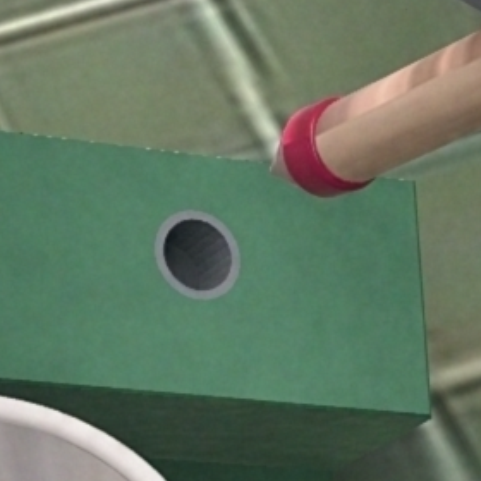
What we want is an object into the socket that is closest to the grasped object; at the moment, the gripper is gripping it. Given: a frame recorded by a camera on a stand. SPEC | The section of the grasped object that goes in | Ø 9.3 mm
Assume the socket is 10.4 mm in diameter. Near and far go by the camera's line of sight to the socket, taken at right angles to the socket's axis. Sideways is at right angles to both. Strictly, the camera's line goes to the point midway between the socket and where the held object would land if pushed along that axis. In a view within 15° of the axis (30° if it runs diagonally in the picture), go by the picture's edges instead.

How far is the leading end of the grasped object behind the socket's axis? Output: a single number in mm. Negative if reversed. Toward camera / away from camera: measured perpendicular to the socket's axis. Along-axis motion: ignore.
-1
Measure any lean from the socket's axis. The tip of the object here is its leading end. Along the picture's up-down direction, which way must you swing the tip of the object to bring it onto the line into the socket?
Downward
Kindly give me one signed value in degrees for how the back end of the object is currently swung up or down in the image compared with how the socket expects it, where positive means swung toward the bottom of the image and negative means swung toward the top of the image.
+6°
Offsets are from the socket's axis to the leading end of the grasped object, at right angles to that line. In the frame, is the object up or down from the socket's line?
It's up from the line in the frame.
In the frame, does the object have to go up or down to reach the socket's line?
It has to go down in the frame.
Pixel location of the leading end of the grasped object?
(273,171)
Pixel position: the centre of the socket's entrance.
(197,254)
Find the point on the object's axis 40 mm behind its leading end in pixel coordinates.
(434,99)
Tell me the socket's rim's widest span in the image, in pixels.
76 px
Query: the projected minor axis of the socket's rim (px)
64 px
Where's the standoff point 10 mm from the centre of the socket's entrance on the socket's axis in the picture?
(229,232)
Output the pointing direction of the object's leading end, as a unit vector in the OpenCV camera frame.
[-0.49, 0.19, 0.85]
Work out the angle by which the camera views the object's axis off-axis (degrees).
32°
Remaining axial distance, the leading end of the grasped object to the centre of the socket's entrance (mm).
29 mm
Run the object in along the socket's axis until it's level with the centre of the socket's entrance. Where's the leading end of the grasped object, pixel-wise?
(177,241)
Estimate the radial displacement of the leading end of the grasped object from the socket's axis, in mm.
3 mm
